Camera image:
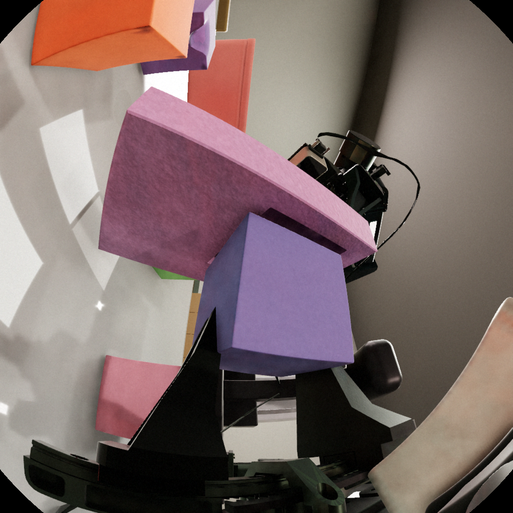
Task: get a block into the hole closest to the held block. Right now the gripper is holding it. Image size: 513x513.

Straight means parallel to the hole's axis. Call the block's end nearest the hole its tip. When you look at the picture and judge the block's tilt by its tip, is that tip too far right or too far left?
The tip is too far right.
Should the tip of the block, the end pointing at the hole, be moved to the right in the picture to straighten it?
No
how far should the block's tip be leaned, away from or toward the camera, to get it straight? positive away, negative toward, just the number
-6°
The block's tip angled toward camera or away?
away
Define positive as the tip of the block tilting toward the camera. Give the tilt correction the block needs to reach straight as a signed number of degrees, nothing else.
6
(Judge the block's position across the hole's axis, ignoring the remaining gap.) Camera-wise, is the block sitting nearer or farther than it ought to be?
nearer
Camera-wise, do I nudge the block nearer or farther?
farther
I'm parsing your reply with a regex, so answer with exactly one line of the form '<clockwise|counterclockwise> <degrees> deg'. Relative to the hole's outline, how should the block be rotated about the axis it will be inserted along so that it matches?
clockwise 8 deg
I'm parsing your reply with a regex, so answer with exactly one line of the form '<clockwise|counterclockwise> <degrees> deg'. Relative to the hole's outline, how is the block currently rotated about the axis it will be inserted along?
counterclockwise 8 deg
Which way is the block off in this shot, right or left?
It's off to the left.
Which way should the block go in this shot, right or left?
It should go right.
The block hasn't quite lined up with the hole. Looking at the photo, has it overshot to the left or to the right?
It has overshot to the left.
